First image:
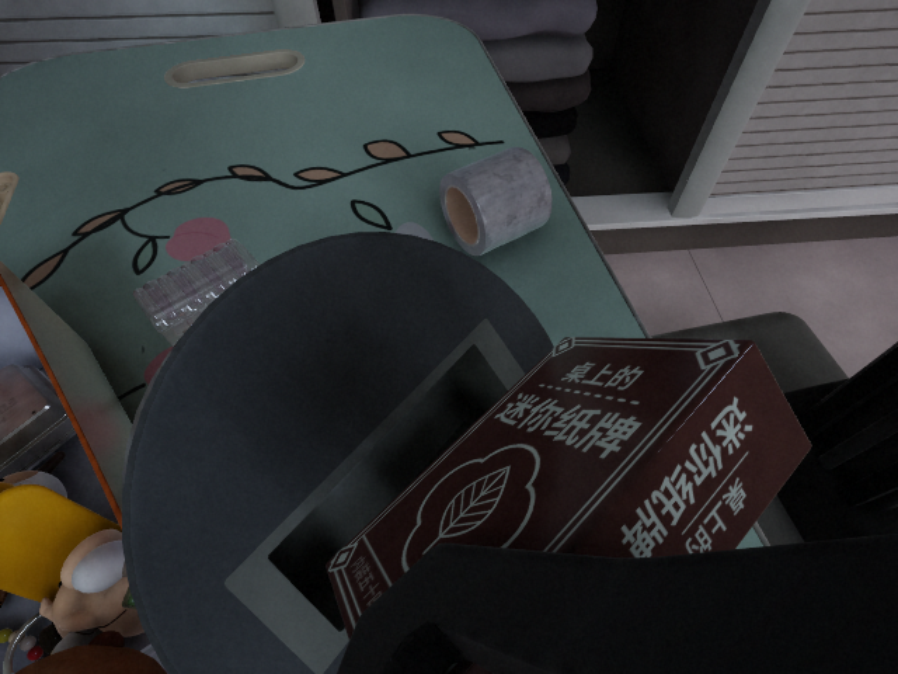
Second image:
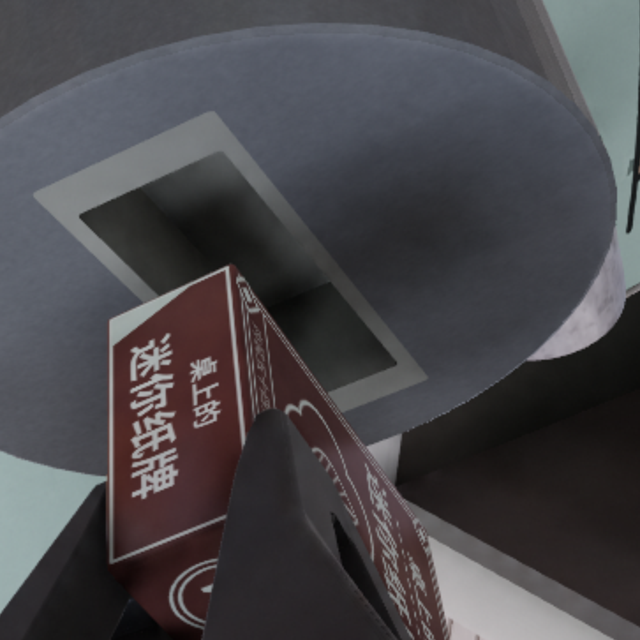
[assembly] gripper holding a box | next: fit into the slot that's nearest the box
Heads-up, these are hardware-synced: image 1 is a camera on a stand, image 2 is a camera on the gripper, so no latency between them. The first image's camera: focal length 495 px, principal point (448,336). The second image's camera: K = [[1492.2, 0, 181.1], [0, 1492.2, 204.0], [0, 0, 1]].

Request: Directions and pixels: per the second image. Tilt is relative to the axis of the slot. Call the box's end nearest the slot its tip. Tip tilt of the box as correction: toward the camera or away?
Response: As correction, the tip should be tilted 14° toward the camera.
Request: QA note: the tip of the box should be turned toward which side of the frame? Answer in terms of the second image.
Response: Left
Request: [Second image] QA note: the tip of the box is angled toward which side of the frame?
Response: Right
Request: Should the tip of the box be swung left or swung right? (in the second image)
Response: It should be swung left.
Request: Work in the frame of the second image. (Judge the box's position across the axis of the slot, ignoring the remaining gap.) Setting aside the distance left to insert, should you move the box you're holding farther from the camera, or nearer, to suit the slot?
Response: Nearer
